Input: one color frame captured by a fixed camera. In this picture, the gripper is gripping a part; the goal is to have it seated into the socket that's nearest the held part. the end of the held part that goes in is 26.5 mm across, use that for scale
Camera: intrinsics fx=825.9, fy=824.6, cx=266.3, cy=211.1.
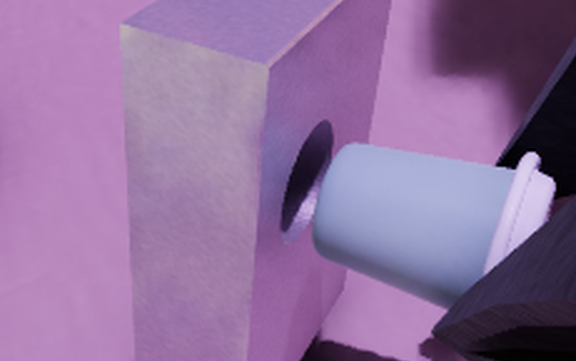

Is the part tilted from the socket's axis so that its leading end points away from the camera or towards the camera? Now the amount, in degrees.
1° away

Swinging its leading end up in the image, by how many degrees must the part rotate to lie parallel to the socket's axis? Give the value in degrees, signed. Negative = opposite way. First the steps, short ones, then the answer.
Leading end at [332, 198]
30 mm back along its center line: [474, 239]
If it were straight, that would be at [472, 244]
The difference has a component of 5.3 px up in the image
At about 5.08 px/mm, that's 5.3 / 5.08 = 1.0 mm
Its tail end leans asin(1.0 / 30) = 2° that way, so its leading end points down in the image
Final answer: 2
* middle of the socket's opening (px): [308, 182]
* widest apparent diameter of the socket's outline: 130 px
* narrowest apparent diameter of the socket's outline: 35 px
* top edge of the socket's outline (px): [328, 120]
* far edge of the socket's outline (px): [323, 188]
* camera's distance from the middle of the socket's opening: 17.5 cm
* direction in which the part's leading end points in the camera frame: [-0.90, -0.28, 0.33]
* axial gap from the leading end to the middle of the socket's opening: 6.3 mm
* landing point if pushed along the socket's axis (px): [304, 189]
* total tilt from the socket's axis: 2°
